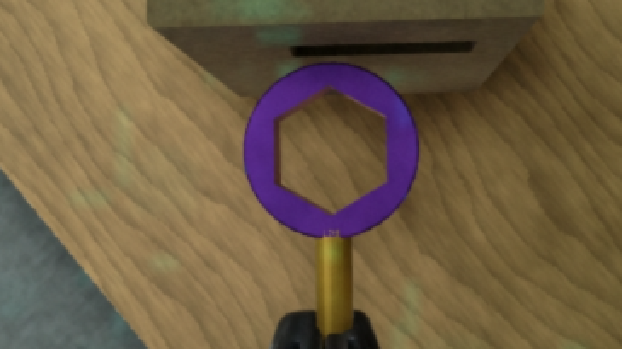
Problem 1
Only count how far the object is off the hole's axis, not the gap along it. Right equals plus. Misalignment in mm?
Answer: -7 mm

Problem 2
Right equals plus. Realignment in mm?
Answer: 7 mm

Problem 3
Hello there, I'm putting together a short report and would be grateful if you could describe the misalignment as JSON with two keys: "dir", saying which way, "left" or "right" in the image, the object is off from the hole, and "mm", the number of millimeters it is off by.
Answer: {"dir": "left", "mm": 7}

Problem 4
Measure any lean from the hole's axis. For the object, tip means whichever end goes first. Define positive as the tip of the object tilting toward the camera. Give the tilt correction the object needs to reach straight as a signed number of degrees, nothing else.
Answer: -2

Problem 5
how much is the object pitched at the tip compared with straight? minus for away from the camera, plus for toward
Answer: +2°

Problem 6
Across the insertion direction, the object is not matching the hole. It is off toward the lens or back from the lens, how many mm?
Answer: Toward the lens, 5 mm.

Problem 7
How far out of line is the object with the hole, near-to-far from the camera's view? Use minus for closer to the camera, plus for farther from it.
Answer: -5 mm

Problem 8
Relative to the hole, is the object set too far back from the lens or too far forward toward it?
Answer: Too far forward toward the lens, 5 mm.
